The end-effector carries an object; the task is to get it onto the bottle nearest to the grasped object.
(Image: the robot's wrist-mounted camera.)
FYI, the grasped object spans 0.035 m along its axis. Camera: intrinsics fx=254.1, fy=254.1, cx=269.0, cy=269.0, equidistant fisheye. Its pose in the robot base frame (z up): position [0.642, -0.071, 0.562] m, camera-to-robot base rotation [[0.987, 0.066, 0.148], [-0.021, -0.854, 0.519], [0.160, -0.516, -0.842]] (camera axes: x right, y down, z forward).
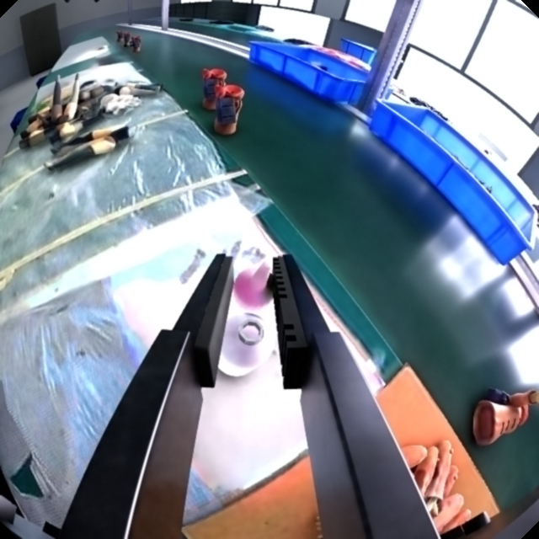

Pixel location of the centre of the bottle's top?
[251, 330]

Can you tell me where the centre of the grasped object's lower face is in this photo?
[252, 292]

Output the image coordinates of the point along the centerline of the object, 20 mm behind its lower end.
[258, 278]

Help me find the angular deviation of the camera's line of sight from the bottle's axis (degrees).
18

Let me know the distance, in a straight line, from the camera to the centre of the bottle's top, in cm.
13.3 cm

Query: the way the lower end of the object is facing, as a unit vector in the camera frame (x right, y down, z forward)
[-0.18, 0.32, 0.93]

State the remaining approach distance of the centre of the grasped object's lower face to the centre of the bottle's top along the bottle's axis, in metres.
0.0327 m

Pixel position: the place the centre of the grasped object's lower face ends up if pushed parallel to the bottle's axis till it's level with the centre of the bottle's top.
[246, 319]

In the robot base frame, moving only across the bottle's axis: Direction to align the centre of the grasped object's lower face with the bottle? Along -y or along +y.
-y

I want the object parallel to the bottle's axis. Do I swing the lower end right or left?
right

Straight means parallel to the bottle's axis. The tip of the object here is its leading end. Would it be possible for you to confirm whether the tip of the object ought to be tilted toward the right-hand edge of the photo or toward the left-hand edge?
It ought to be tilted toward the right-hand edge.

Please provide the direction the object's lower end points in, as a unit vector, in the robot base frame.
[-0.02, 0.21, -0.98]

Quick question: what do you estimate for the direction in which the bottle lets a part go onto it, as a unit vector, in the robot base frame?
[0.00, 0.00, -1.00]

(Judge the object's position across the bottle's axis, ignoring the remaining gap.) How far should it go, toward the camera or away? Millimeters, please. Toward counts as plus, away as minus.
+5.0 mm

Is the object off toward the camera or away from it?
away

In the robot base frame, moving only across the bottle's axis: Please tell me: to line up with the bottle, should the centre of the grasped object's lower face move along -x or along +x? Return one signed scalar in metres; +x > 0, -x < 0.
+0.0029

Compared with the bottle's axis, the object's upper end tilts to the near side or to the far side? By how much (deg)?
12° to the near side

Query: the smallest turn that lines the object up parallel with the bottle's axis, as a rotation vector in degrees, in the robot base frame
[-12, -1, 0]
